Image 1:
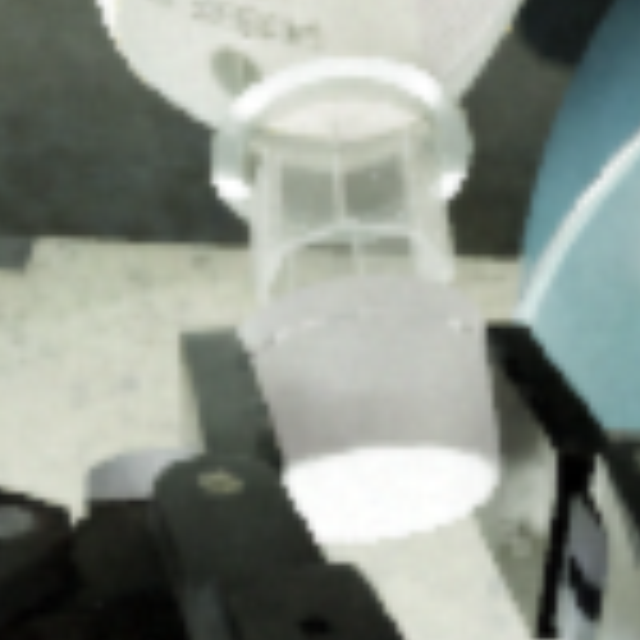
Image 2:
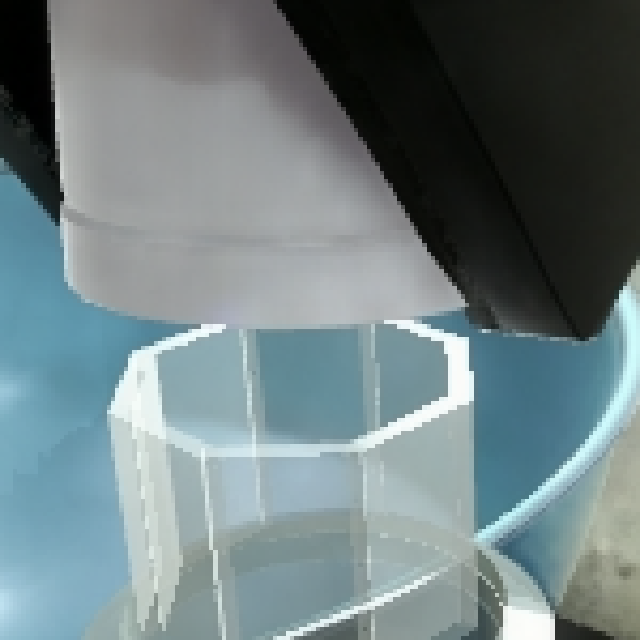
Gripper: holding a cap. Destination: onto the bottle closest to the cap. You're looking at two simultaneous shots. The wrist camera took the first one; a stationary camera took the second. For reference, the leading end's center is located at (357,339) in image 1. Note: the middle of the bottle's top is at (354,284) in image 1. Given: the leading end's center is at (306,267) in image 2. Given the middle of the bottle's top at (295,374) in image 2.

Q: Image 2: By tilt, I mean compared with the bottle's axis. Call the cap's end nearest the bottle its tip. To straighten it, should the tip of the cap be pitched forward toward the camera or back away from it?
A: The tip should be pitched back away from the camera.
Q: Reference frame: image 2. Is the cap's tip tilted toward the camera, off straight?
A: Yes.
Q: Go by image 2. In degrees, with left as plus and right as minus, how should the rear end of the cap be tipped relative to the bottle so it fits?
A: +2°
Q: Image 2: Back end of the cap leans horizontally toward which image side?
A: Right
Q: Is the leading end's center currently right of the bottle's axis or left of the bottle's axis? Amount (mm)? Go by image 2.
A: right, 1.2 mm
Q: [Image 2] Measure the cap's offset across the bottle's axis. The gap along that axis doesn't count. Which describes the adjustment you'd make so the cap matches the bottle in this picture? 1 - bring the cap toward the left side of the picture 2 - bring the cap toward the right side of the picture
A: 1
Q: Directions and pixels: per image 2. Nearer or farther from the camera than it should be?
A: farther
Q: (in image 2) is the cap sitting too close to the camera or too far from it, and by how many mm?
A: too far from the camera, 1.5 mm
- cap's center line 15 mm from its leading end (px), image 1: (371,456)
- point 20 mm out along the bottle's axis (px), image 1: (367,429)
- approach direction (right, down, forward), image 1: [0.05, -0.75, 0.66]
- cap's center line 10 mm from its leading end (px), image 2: (299,105)
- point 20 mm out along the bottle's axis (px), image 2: (270,57)
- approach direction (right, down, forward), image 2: [0.03, 0.90, 0.44]
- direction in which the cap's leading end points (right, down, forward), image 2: [0.01, 0.94, 0.34]
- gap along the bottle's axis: 6.5 mm
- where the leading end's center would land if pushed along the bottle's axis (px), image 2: (313,363)
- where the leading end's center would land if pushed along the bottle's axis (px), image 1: (353,294)
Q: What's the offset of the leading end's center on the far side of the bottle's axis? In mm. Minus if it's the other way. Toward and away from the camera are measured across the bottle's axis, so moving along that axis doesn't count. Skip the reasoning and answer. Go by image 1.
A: +1.9
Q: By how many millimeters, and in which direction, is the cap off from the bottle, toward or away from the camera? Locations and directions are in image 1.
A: 1.9 mm away from the camera
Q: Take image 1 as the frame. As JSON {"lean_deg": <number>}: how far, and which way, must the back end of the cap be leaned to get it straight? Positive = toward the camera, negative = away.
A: {"lean_deg": 6}
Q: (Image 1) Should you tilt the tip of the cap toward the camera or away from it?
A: away
